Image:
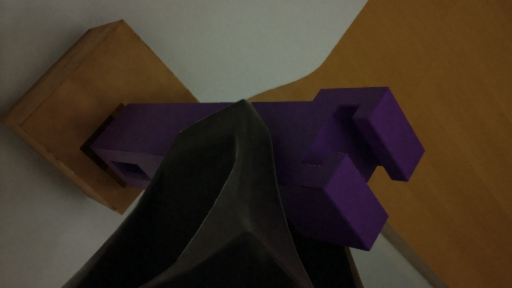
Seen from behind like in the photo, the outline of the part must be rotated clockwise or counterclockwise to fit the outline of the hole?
counterclockwise

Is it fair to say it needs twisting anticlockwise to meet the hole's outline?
Yes

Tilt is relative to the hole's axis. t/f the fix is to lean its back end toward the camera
true

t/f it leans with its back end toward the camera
false

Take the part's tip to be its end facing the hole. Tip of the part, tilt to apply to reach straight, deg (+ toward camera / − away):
-8.4°

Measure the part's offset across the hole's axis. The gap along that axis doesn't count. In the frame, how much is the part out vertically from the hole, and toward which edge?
0.6 mm, toward the top edge

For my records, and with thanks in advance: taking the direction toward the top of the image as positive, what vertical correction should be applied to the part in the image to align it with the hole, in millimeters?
-0.6 mm

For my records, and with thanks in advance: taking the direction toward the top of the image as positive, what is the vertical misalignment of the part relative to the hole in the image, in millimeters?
+0.6 mm

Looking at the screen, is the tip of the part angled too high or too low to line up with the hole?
Too low

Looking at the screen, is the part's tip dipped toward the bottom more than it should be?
Yes
